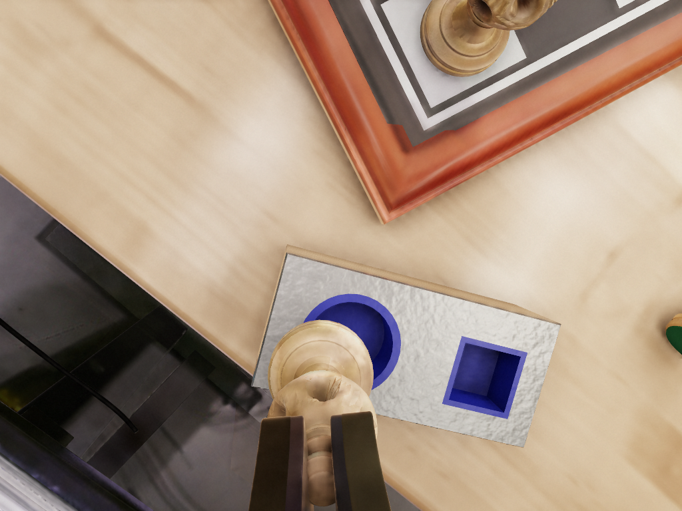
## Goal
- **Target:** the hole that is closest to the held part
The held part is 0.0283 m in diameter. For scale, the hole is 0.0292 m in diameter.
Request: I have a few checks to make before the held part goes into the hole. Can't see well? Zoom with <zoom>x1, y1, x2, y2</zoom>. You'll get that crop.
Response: <zoom>150, 171, 490, 511</zoom>
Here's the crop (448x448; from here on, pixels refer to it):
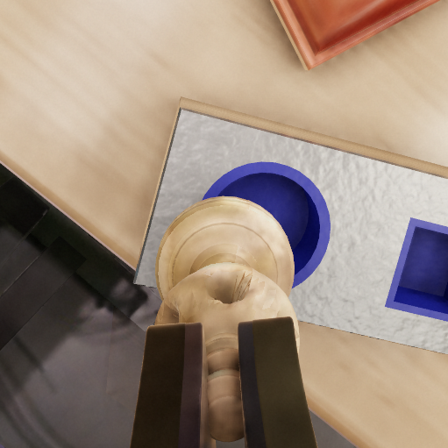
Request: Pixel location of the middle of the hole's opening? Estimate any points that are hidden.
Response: (263, 229)
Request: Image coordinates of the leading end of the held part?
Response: (224, 261)
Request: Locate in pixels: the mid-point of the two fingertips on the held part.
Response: (228, 388)
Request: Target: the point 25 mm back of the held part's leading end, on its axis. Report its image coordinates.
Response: (224, 298)
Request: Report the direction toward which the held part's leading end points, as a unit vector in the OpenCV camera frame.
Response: [-0.04, -0.03, 1.00]
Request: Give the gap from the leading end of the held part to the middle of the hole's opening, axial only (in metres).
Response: 0.0271 m
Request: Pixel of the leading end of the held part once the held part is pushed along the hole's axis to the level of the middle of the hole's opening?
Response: (218, 228)
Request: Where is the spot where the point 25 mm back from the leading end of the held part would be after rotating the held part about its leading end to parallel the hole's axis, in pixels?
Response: (233, 306)
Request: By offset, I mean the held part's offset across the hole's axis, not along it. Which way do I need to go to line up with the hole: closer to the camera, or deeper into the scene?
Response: Deeper into the scene.
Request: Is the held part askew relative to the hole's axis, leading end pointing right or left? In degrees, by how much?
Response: Right, 2 degrees
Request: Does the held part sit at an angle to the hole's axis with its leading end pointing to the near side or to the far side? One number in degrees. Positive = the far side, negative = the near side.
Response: 4
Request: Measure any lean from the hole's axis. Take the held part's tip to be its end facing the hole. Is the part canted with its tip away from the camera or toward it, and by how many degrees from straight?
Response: Tip away from the camera, 4°
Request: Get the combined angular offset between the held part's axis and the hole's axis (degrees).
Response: 5 degrees
